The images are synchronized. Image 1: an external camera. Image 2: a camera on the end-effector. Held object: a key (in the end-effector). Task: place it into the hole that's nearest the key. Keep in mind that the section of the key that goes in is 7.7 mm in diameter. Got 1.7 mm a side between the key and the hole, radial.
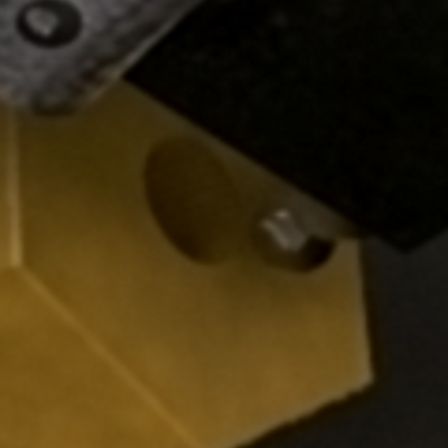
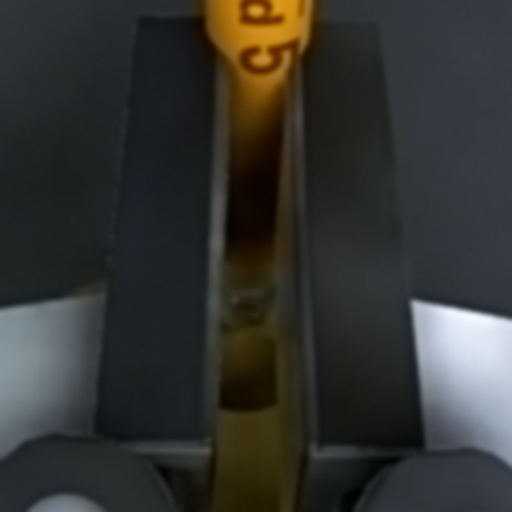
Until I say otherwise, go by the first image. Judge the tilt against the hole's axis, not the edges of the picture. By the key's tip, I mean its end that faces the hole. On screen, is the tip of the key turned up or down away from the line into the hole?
down
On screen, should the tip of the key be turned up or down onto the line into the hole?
up
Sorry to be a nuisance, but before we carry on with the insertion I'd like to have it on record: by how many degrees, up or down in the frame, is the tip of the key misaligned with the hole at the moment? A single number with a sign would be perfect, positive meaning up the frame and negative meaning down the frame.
-12°
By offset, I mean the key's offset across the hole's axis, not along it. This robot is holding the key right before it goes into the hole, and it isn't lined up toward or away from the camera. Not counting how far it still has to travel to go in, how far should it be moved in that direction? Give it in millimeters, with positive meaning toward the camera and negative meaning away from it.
+3.0 mm
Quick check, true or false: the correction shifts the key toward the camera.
True
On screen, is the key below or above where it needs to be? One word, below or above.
below
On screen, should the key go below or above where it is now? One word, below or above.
above
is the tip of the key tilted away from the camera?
yes
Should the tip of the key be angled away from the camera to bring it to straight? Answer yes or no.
no
